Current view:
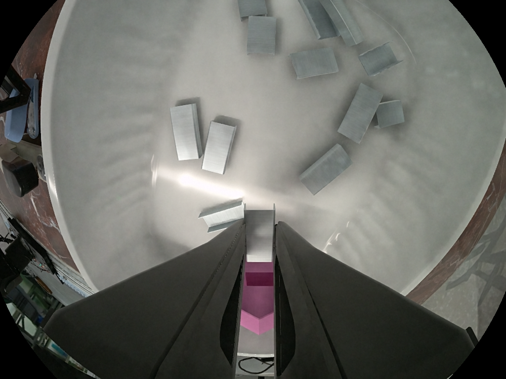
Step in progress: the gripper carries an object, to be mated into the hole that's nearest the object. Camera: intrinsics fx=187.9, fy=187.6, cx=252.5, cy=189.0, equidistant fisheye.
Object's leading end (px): x=259, y=257
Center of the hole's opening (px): x=259, y=279
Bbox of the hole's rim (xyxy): [244, 272, 275, 286]
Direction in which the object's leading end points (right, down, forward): [0.02, 0.93, 0.38]
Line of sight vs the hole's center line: 35.7°
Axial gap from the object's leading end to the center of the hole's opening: 15 mm
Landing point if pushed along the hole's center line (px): x=259, y=275

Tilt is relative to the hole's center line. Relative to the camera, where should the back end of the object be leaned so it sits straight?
Toward the camera

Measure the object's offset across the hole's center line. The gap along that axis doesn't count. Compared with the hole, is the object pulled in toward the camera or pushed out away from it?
Pushed out

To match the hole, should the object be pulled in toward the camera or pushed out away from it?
Pulled in
